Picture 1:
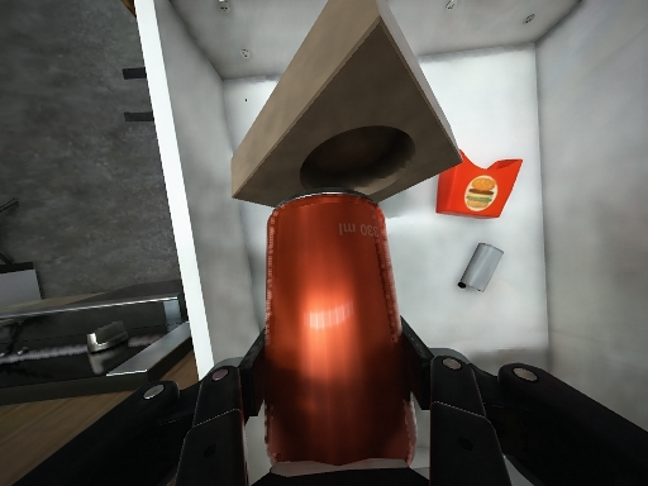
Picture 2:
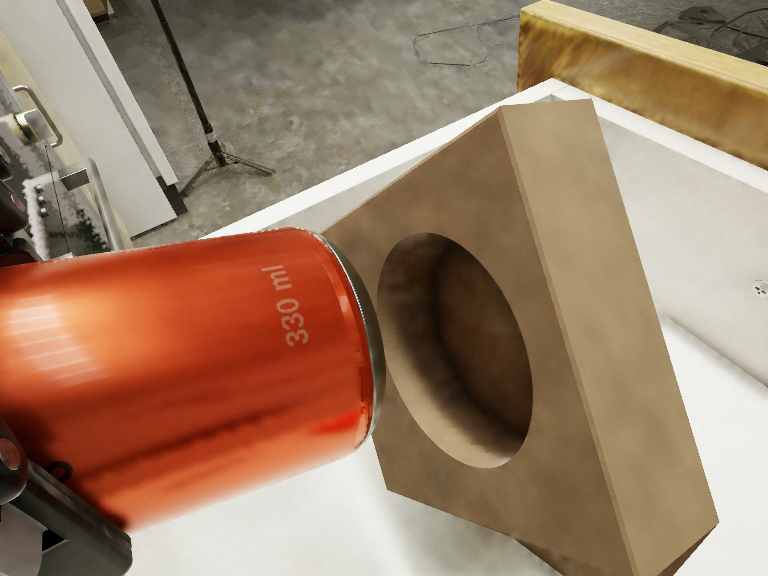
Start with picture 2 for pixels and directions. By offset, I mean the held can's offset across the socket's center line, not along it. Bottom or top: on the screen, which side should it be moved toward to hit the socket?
bottom

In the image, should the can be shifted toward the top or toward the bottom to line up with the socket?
Toward the bottom

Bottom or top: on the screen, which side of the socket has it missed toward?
top

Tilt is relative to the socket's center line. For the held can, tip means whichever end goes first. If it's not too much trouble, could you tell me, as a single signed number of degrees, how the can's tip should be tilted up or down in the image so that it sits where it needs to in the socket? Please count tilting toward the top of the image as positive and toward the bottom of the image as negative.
+2.7°

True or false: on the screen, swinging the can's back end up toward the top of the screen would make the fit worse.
True

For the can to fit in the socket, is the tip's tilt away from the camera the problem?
No

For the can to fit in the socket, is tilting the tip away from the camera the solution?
Yes

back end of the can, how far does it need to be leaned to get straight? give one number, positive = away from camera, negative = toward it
-2.4°

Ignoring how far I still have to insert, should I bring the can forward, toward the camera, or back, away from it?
I should bring it forward.

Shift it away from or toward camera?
Toward
